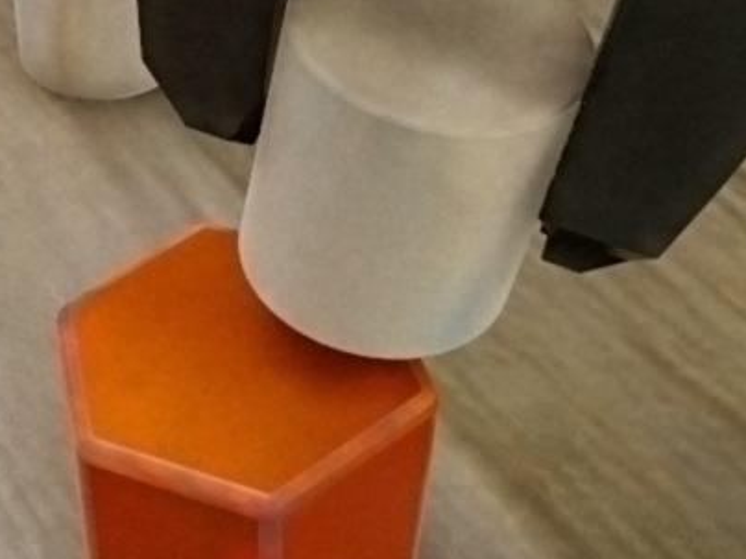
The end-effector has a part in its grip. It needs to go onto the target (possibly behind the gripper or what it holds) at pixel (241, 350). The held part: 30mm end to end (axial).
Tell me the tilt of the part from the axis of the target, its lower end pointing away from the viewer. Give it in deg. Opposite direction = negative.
0

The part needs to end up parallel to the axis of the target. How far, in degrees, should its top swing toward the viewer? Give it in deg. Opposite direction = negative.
0

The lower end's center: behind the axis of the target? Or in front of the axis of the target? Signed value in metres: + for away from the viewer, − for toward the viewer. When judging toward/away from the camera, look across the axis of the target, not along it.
+0.0079

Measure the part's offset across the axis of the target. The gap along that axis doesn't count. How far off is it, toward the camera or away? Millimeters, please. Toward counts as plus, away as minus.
-7.9 mm

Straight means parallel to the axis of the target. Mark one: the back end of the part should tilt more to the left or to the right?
left

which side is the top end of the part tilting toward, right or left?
right
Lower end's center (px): (373, 259)
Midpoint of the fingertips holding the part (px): (411, 139)
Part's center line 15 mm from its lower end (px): (403, 151)
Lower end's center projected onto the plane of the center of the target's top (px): (369, 303)
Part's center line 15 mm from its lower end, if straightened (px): (383, 150)
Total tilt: 8°
